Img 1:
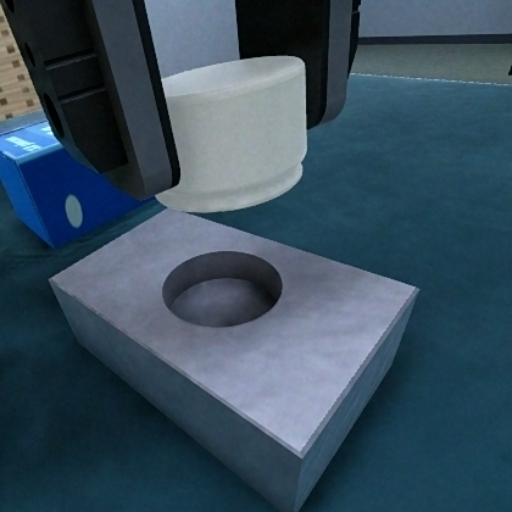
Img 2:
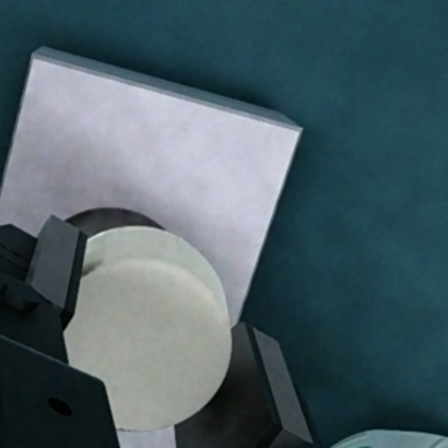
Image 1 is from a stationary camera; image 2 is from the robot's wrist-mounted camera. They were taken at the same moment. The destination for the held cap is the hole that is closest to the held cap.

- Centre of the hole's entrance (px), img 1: (220, 284)
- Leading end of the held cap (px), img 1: (225, 179)
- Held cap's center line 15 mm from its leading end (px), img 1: (216, 99)
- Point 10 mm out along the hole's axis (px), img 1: (218, 255)
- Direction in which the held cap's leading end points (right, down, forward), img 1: [0.19, 0.77, 0.60]
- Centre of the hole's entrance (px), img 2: (108, 285)
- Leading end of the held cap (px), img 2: (134, 308)
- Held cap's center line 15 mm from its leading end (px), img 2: (136, 340)
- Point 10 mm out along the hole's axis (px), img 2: (108, 299)
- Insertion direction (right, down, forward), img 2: [0.02, -0.33, 0.95]
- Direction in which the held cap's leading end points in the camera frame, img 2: [0.03, -0.38, 0.93]
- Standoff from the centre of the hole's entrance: 33.1 mm
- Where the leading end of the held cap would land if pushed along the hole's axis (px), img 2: (131, 259)
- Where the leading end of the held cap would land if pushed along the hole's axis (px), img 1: (232, 299)
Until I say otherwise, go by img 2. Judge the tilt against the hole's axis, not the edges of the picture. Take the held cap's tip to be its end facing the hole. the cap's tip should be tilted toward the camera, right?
no
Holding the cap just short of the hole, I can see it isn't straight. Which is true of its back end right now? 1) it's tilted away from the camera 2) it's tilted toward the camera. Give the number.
1
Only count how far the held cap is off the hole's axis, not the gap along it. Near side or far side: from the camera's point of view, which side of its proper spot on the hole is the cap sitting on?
Near side
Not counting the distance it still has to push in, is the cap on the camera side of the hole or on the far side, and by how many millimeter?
On the camera side, 5.4 mm.
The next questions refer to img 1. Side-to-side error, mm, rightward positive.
3.0 mm
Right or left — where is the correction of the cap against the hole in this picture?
Left
